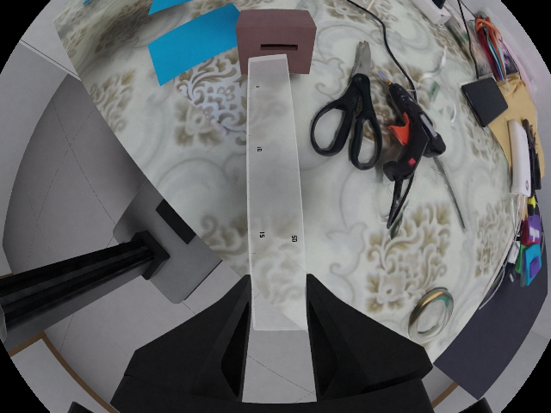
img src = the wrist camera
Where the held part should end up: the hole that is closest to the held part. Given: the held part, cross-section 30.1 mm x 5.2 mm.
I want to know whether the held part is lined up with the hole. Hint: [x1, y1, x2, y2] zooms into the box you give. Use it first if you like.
[200, 0, 380, 180]
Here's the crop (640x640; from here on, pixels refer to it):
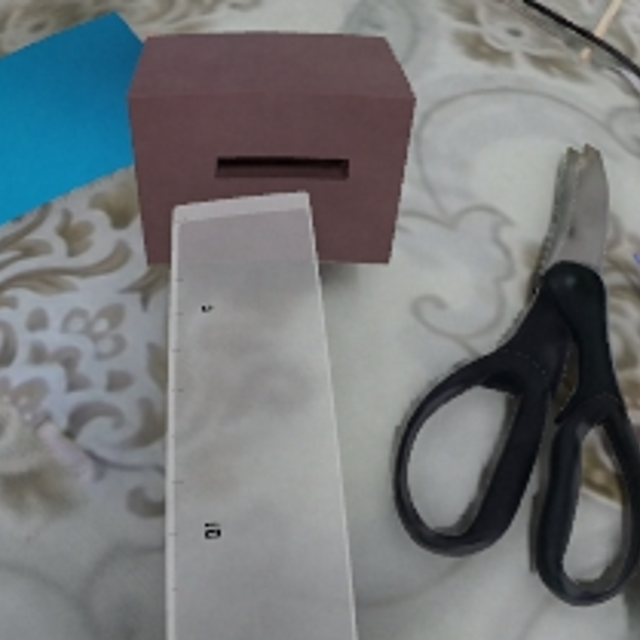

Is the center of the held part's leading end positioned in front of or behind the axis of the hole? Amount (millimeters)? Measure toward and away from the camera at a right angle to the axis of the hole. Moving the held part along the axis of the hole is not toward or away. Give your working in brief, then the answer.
Leading end at [241, 205], hole at [282, 167]
Gap along the axis ≈ 12.2 mm
Pushed straight in, it lands at [241, 181]
Its miss has a component of 11.9 px away from the viewer
Scale that way ≈ 3.43 px/mm
Offset = 11.9 / 3.43 = 3.5 mm
Answer: Behind, 3.5 mm

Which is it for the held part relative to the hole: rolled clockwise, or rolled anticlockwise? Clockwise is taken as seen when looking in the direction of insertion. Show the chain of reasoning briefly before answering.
Across its leading end, its midline runs from [175, 213] to [308, 199]
Matched to the hole, that would run from [174, 208] to [308, 204]
So it's rolled about 7° anticlockwise
Answer: Anticlockwise

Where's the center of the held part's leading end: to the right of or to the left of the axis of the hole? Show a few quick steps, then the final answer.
Leading end at [241, 205], hole at [282, 167]
Gap along the axis ≈ 12.2 mm
Pushed straight in, it lands at [241, 181]
Its miss has a component of 41.3 px to the left
Scale that way ≈ 4.28 px/mm
Offset = 41.3 / 4.28 = 9.6 mm
Answer: Left

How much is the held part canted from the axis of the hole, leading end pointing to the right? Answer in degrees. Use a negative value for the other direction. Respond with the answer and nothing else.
-1

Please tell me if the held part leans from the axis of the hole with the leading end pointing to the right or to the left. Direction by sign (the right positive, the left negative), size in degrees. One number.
-1

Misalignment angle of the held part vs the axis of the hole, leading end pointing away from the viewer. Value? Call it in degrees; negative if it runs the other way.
-8

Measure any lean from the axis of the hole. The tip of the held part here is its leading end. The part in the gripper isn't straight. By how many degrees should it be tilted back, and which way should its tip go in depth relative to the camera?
8°, tip away from the camera

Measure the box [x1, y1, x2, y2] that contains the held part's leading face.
[173, 190, 309, 221]

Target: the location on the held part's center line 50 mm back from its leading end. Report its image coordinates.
[249, 366]

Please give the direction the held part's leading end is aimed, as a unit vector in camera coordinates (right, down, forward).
[-0.05, -0.98, 0.18]

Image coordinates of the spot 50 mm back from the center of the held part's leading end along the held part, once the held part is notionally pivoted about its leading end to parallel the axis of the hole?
[242, 339]
